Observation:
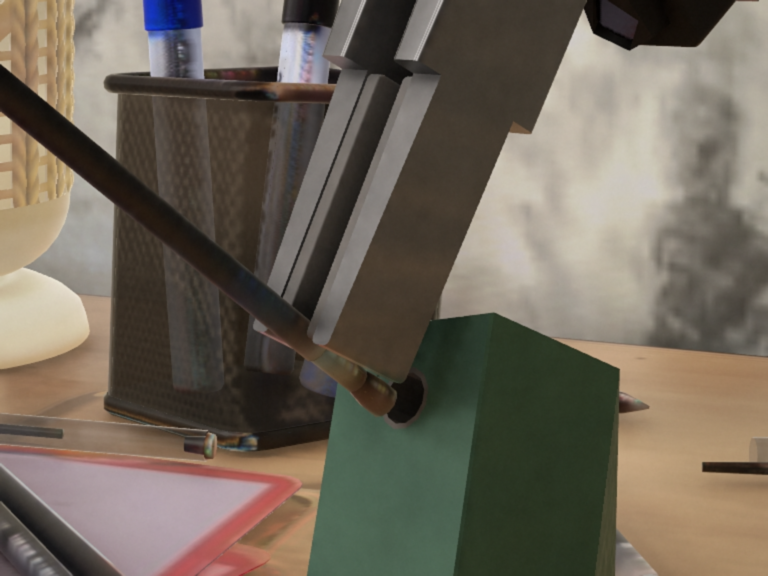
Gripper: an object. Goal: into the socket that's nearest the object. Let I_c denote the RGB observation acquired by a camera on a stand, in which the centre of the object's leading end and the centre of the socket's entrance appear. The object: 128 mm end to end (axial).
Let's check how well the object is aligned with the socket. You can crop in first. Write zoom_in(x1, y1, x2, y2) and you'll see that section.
zoom_in(250, 270, 450, 470)
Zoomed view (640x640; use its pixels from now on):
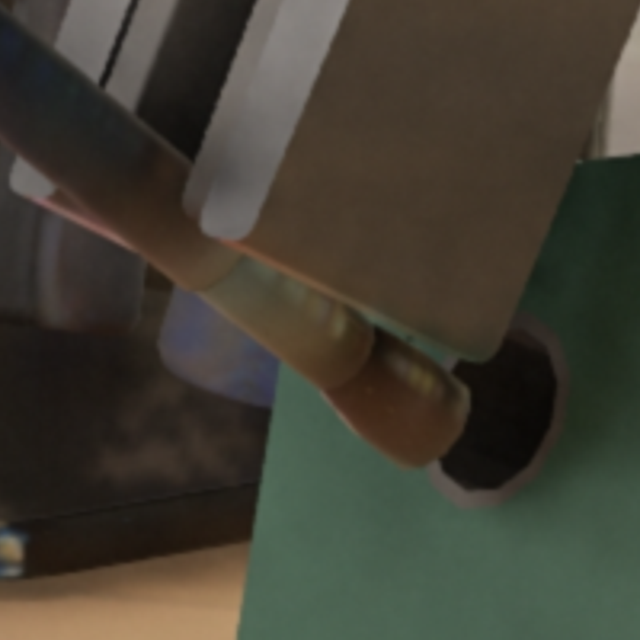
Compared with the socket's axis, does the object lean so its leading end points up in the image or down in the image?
Down
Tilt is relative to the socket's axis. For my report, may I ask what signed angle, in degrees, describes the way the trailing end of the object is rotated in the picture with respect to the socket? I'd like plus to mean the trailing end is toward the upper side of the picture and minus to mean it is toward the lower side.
+14°
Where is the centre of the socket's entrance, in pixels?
[494, 409]
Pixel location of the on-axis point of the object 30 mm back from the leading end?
[79, 137]
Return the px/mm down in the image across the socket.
18.1
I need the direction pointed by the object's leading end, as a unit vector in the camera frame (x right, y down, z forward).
[0.61, 0.53, 0.59]
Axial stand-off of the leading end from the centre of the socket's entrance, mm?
4.0 mm
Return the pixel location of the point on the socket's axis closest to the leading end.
[444, 390]
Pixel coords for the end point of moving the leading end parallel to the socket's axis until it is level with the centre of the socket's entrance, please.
[477, 442]
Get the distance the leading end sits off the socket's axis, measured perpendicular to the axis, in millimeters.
2.1 mm
